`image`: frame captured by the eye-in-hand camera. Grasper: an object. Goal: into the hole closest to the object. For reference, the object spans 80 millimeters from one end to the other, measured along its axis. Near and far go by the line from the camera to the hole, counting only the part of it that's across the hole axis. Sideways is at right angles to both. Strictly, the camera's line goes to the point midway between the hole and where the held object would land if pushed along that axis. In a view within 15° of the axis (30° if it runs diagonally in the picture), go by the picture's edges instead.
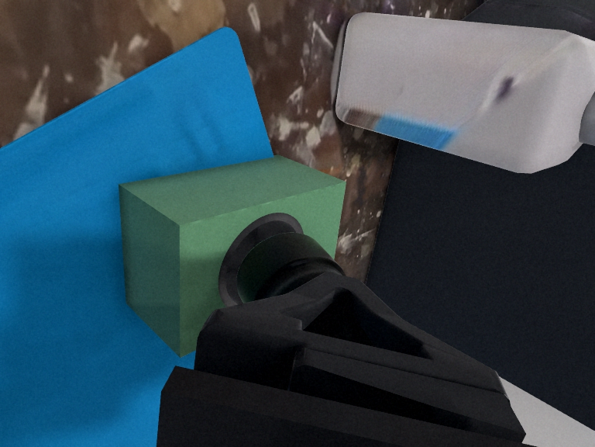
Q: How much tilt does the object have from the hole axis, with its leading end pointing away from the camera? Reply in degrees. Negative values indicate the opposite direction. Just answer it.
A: 15

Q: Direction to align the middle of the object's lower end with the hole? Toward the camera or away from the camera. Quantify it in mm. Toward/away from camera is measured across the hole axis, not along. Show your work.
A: Leading end at [281, 272], hole at [264, 264]
Gap along the axis ≈ 14.2 mm
Pushed straight in, it lands at [261, 260]
Its miss has a component of 4.8 px toward the camera
Scale that way ≈ 1.3 px/mm
Offset = 4.8 / 1.3 = 3.7 mm
Answer: 3.7 mm away
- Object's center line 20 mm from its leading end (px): [299, 297]
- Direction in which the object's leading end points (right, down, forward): [-0.40, -0.44, 0.80]
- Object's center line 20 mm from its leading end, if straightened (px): [312, 292]
